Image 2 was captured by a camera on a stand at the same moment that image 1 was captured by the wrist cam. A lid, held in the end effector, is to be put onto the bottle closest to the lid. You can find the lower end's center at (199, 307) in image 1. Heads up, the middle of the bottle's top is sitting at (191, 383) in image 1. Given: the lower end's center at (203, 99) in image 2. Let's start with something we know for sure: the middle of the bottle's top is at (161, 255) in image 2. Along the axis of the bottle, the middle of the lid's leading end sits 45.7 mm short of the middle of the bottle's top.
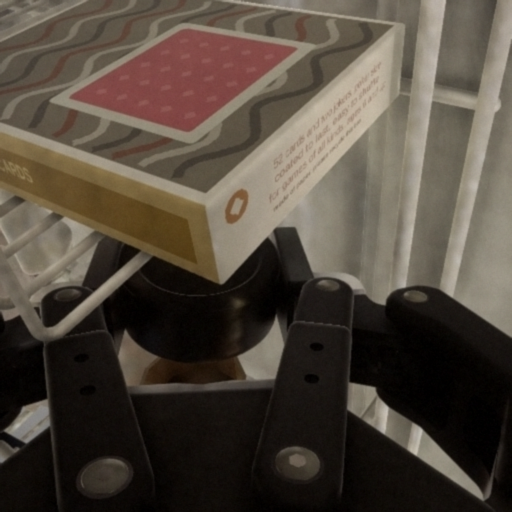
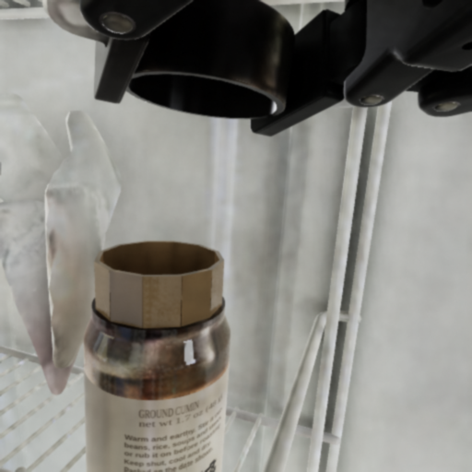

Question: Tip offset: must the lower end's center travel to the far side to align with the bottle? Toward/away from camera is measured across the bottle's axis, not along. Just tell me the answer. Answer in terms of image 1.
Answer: Yes
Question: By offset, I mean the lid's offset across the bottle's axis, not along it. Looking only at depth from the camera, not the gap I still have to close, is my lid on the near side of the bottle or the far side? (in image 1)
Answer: It's on the near side.
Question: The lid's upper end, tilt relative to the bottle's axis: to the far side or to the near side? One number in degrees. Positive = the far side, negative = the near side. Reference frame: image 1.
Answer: 4.5
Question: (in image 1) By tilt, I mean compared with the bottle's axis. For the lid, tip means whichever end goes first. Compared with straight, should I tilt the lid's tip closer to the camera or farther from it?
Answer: Farther from the camera.
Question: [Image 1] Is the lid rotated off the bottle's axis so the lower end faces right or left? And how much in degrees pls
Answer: Left, 7.8 deg
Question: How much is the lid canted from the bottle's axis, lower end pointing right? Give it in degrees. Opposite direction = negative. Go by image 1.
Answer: -7.8
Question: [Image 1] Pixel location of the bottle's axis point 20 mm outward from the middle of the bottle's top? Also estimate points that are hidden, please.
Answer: (182, 348)
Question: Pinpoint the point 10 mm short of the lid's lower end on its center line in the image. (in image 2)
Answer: (208, 62)
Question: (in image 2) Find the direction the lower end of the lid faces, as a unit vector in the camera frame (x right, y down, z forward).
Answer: [-0.13, 0.99, 0.09]
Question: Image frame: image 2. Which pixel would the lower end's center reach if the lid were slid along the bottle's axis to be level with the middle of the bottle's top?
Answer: (197, 259)
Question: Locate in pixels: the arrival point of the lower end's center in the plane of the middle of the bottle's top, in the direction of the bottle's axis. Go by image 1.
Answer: (218, 397)
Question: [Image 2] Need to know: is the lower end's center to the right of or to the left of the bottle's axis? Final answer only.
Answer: Right
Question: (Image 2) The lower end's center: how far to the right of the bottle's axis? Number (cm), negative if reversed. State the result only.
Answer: 1.10
